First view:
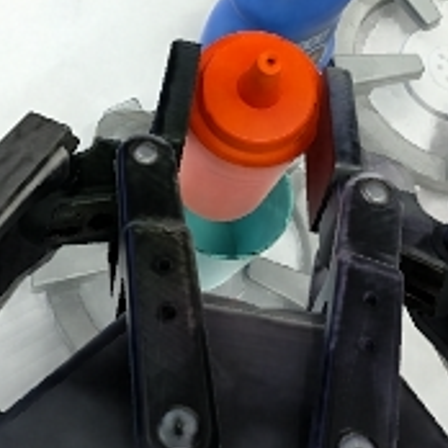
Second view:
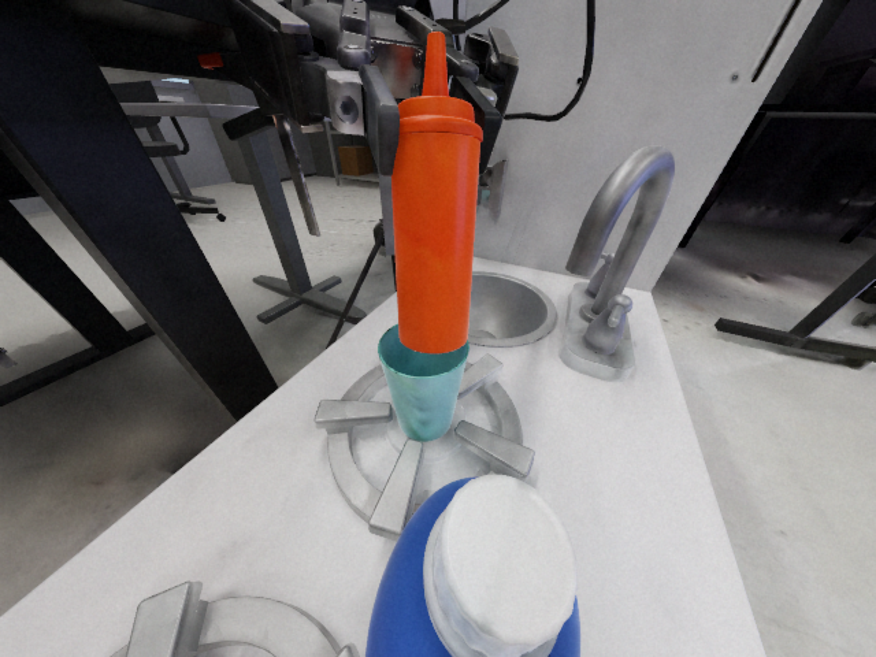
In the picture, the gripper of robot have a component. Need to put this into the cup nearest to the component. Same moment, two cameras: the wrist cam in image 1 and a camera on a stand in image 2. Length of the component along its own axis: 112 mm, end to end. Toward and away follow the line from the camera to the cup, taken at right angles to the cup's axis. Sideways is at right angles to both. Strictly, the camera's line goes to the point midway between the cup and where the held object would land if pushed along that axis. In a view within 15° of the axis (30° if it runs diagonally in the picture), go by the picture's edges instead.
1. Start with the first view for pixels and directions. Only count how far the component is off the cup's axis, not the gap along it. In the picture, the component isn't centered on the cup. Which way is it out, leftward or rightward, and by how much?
Leftward, 5.1 mm
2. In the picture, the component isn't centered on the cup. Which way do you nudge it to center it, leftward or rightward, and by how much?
Rightward, 5.1 mm
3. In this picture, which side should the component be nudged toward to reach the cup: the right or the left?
It should be nudged toward the right.
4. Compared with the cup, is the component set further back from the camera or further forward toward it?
Further back
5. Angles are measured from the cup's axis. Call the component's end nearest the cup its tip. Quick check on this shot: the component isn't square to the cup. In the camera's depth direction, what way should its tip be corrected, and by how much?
Toward the camera, 12°
